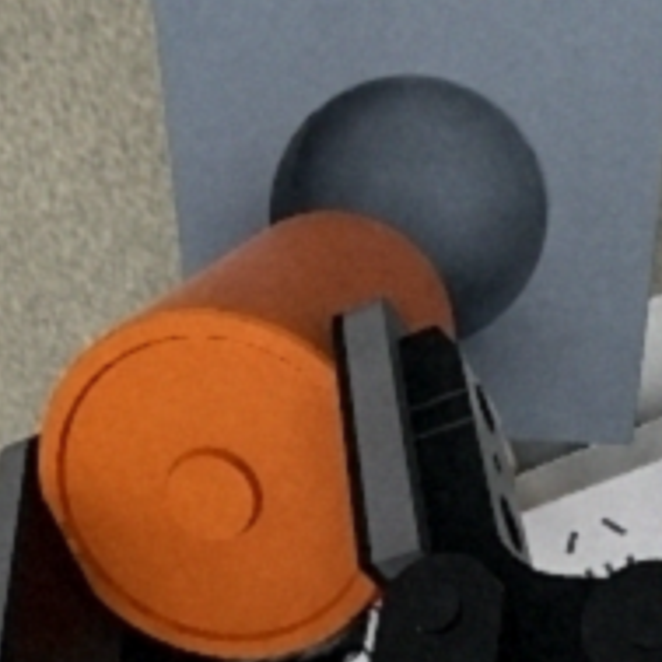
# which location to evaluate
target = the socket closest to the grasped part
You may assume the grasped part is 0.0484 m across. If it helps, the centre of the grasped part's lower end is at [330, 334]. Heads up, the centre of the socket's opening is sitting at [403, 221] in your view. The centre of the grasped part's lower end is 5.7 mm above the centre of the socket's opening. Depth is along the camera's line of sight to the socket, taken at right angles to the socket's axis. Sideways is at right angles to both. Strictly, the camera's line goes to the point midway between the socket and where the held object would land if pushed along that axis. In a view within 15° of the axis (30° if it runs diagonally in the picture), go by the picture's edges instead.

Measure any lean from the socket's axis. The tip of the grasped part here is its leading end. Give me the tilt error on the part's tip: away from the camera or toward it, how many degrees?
Away from the camera, 6°

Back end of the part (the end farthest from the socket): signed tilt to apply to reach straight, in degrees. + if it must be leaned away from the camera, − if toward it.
6°

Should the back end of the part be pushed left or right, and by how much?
Right, 3°

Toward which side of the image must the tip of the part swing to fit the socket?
Left

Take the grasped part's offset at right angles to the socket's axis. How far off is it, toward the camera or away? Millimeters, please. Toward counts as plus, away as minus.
-25 mm

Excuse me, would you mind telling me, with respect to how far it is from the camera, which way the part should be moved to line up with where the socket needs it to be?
Nearer the camera

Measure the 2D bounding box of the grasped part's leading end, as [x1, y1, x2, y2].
[215, 210, 454, 448]

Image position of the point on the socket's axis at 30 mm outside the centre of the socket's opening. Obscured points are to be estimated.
[381, 271]

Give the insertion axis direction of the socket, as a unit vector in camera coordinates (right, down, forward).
[0.24, -0.47, 0.85]

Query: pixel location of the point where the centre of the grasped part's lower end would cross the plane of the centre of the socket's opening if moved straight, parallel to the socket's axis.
[335, 324]

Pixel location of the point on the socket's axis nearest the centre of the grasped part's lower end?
[399, 230]
